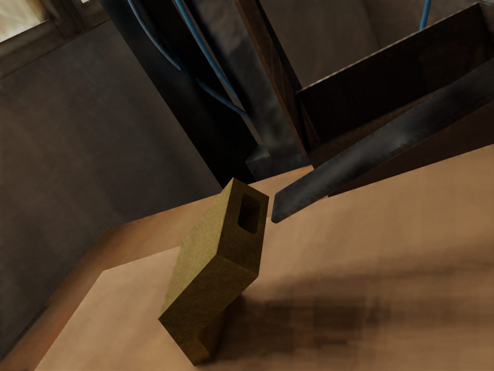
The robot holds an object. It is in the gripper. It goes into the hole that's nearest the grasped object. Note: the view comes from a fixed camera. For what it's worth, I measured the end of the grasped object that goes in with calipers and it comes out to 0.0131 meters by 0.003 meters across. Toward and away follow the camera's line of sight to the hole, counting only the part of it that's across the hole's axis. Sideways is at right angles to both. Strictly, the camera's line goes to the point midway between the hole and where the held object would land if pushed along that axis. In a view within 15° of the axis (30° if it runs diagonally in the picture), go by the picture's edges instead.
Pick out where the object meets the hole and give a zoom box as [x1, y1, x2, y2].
[220, 130, 380, 290]
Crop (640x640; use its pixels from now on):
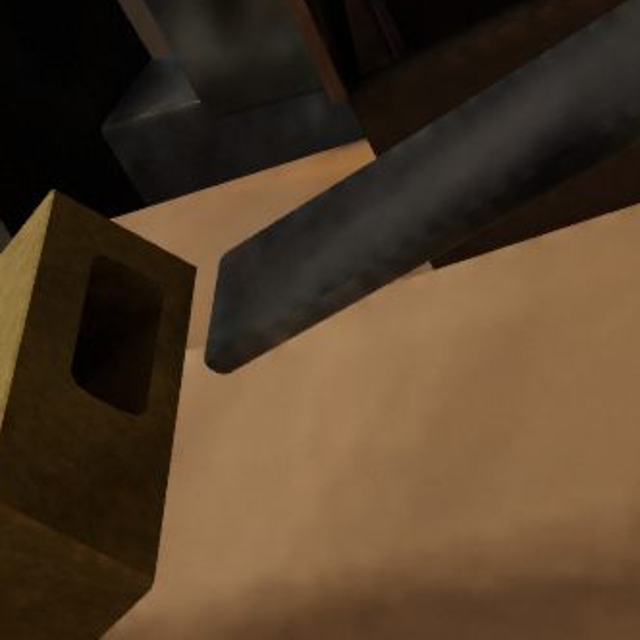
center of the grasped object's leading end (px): [219, 316]
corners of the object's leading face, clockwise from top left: [216, 253], [240, 268], [223, 382], [197, 366]
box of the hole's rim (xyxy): [70, 255, 163, 415]
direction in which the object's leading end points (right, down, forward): [-0.61, 0.42, 0.67]
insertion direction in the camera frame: [-0.51, 0.61, 0.60]
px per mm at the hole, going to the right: 11.3
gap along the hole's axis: 3 mm
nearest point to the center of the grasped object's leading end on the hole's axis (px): [133, 315]
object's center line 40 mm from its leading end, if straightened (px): [495, 20]
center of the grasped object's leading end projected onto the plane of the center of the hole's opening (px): [204, 332]
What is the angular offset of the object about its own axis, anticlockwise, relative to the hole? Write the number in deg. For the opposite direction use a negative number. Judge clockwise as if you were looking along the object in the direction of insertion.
4
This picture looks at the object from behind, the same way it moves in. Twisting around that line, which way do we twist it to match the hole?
Clockwise.
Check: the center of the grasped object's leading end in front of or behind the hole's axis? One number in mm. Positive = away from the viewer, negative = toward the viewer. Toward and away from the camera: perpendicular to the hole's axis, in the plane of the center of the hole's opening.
8
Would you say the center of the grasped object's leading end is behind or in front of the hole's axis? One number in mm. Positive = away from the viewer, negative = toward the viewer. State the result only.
8
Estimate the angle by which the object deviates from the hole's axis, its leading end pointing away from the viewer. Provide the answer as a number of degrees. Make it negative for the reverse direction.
6
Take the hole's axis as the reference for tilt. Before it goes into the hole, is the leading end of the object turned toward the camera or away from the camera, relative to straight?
away
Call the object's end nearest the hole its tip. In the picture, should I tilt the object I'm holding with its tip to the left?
No
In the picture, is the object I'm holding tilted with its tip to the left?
Yes
